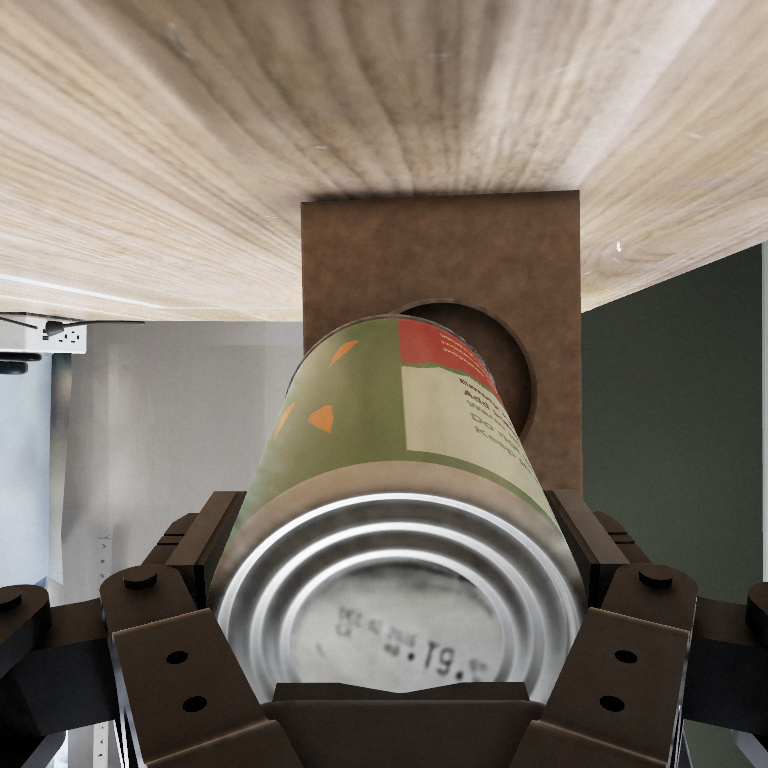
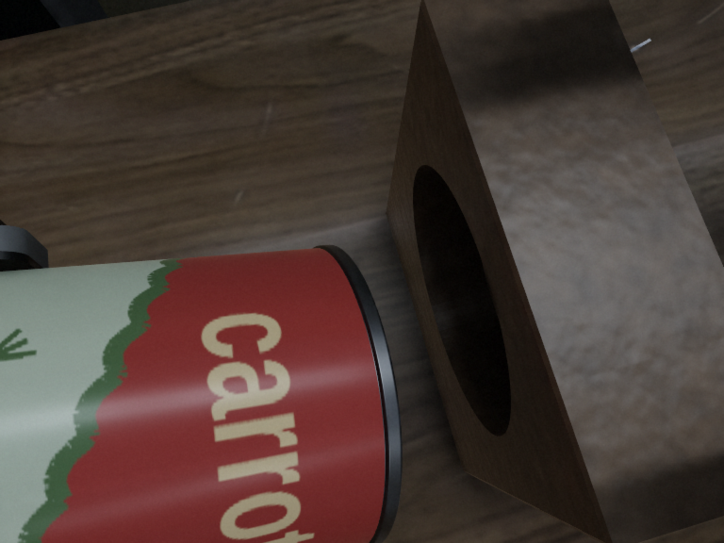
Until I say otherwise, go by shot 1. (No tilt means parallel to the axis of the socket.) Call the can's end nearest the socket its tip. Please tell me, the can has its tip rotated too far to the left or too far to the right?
Too far to the left.
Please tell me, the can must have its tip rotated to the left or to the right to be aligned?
To the right.
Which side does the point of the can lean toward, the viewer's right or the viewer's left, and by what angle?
The viewer's left, 6°
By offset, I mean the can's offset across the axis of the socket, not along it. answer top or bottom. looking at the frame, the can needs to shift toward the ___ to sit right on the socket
top
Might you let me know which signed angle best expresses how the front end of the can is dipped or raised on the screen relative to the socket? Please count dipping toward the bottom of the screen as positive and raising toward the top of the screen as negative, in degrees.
-18°
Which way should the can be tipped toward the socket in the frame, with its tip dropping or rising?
dropping
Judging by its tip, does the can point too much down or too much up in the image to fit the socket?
up
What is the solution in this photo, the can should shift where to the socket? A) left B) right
B
